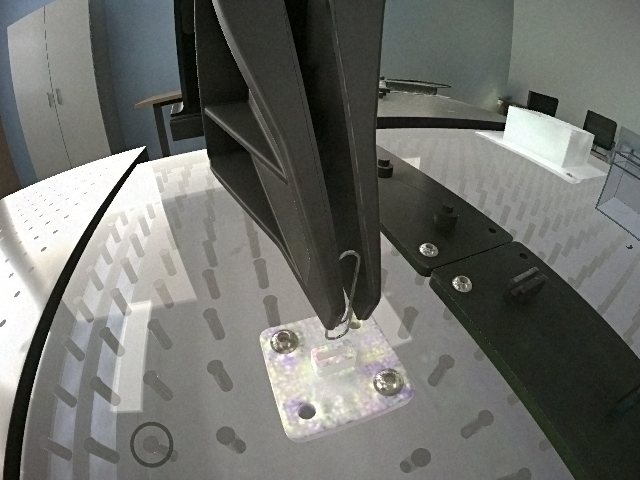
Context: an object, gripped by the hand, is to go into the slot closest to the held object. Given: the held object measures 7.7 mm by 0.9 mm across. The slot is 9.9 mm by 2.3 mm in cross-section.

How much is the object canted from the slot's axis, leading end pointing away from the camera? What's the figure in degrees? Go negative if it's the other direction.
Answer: 3
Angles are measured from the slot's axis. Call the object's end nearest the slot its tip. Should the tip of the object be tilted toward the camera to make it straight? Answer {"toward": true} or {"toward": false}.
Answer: {"toward": true}
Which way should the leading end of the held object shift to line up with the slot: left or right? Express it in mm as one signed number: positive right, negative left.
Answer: -0.4
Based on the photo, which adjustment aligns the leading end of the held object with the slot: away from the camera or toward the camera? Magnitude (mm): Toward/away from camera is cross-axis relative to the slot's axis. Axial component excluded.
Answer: toward, 4.7 mm
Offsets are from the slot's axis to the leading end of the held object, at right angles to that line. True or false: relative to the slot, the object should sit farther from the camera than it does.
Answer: False
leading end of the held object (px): (335, 338)
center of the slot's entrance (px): (333, 352)
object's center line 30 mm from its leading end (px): (347, 267)
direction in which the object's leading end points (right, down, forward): [-0.05, 0.78, 0.62]
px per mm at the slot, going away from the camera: 2.9
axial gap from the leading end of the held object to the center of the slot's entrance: 0.7 mm
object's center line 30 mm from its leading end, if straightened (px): (340, 262)
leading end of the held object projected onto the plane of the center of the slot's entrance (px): (335, 340)
